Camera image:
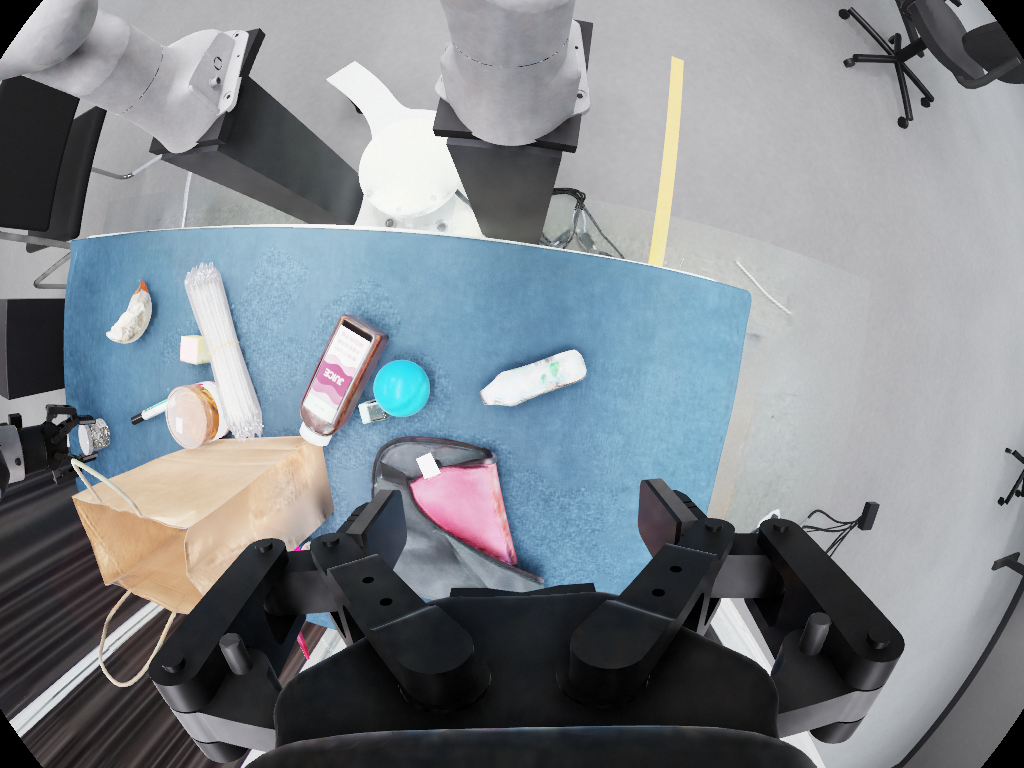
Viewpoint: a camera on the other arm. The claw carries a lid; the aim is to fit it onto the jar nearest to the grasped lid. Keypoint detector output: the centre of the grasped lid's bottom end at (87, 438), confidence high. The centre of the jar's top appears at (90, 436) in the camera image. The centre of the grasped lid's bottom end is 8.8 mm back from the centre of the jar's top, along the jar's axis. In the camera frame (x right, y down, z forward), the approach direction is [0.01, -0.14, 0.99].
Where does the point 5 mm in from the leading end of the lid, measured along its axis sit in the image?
(85, 439)

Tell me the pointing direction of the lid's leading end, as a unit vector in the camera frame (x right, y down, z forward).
[0.18, -0.08, 0.98]

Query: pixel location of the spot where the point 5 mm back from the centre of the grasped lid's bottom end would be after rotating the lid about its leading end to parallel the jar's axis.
(85, 439)

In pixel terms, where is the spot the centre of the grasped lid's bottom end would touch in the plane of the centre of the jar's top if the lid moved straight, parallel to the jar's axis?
(90, 437)

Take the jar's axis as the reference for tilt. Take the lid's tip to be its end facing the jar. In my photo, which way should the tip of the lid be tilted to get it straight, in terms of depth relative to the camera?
Away from the camera

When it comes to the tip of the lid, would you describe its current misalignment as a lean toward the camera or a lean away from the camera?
Toward

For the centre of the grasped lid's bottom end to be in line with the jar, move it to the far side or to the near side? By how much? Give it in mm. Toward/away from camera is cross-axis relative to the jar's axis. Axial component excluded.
Unclear from this view: somewhere between 1.0 mm to the near side and 17.0 mm to the far side. A closer look or another angle would help.
